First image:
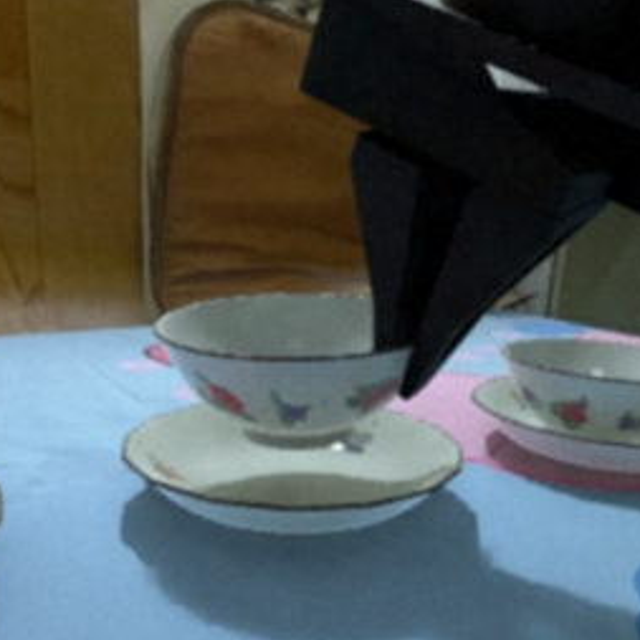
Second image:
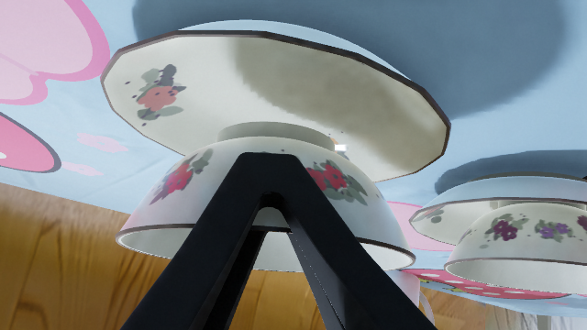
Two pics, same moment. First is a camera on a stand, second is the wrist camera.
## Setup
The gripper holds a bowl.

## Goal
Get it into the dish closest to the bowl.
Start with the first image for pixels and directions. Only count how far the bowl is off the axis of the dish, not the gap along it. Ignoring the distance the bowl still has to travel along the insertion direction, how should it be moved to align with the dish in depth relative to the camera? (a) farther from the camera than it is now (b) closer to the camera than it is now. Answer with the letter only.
a
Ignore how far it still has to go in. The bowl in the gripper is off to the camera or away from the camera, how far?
To the camera, 1.9 mm.
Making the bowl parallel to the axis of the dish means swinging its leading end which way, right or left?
left
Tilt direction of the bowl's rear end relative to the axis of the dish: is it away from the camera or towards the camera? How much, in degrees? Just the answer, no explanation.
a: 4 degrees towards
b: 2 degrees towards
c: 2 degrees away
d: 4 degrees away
a
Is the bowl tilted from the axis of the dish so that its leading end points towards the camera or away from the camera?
away
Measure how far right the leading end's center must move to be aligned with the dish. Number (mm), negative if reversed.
-1.4
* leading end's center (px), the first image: (299,427)
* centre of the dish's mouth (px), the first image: (294,440)
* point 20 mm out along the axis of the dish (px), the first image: (296,383)
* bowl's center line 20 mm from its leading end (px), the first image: (298,370)
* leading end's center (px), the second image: (275,144)
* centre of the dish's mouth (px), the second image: (274,132)
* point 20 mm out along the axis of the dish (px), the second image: (265,187)
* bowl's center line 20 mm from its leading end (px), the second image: (271,202)
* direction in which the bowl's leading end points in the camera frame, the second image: [0.06, -0.95, 0.31]
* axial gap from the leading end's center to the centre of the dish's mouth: 5.4 mm
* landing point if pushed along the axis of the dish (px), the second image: (278,130)
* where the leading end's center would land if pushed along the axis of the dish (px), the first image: (298,442)
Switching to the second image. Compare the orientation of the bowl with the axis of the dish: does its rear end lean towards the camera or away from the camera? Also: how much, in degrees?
0 degrees
